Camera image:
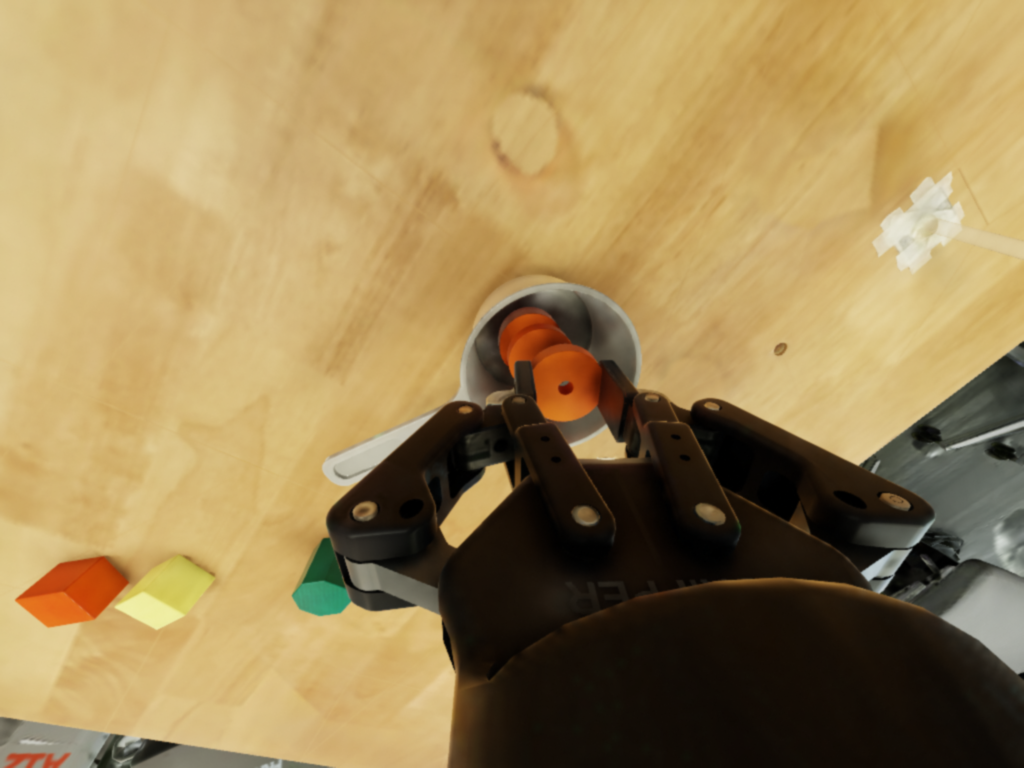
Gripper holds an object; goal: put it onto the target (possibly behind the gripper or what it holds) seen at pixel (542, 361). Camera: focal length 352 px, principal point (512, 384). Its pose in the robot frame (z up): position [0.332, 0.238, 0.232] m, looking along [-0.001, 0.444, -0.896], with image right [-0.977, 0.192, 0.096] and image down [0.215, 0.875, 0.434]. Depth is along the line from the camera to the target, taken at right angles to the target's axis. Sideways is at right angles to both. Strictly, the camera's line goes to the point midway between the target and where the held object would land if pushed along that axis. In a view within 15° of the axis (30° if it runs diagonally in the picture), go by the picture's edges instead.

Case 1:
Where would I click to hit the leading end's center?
(562, 379)
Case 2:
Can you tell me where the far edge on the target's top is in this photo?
(555, 387)
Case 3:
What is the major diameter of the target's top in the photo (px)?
68
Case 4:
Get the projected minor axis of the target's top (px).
61
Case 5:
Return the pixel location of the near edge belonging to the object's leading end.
(547, 347)
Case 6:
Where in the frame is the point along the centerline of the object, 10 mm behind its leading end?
(565, 388)
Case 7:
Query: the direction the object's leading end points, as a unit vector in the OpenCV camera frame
[-0.03, -0.43, 0.90]
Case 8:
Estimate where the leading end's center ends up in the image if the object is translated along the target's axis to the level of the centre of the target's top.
(553, 362)
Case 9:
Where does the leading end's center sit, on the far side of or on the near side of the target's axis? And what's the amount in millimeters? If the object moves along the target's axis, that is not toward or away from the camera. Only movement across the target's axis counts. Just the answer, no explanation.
3.4 mm to the far side
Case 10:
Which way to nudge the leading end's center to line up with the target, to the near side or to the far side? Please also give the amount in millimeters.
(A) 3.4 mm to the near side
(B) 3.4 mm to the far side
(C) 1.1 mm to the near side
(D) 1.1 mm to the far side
A
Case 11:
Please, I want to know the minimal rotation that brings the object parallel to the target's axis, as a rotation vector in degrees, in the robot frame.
[-1, -4, 0]
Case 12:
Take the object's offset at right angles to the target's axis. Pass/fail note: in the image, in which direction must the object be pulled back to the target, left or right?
Left
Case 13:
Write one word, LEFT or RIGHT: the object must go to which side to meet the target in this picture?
LEFT
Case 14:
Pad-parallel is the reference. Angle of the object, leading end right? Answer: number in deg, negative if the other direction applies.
0
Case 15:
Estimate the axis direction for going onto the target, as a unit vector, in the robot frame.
[0.00, 0.00, -1.00]
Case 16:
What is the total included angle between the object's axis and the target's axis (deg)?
4
